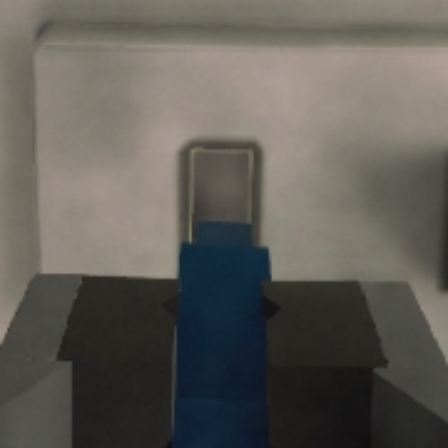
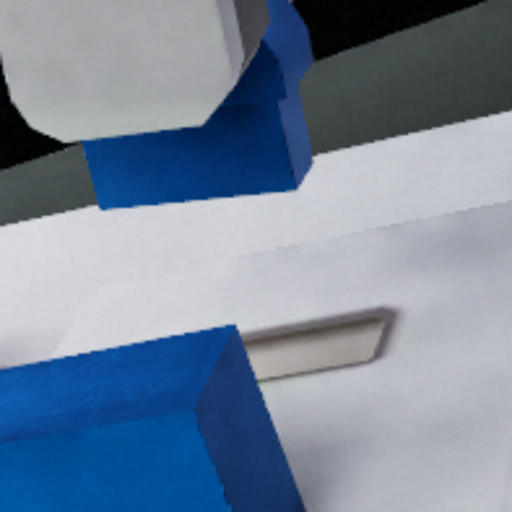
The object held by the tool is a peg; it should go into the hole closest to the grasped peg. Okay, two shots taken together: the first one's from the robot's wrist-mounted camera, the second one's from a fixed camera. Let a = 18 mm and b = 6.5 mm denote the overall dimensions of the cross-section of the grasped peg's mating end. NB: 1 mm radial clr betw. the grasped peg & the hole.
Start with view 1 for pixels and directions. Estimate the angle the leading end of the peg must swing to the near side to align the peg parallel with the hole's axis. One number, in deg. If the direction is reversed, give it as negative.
7
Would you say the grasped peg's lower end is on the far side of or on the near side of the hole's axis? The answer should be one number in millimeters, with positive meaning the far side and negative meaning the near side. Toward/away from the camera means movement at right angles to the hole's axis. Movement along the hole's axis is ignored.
0.0
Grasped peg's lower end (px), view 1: (223, 294)
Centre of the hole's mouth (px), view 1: (221, 217)
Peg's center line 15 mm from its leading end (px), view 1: (223, 372)
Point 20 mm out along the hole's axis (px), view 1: (223, 312)
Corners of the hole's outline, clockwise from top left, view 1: (190, 148), (254, 149), (251, 283), (189, 282)
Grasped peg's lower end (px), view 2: (206, 187)
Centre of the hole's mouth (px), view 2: (269, 354)
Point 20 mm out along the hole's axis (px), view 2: (194, 152)
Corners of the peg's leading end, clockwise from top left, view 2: (120, 184), (314, 162), (299, 190), (99, 211)
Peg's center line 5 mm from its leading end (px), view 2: (193, 134)
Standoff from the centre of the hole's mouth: 16.7 mm
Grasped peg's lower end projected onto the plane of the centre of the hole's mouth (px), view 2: (268, 355)
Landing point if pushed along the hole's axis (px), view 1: (222, 217)
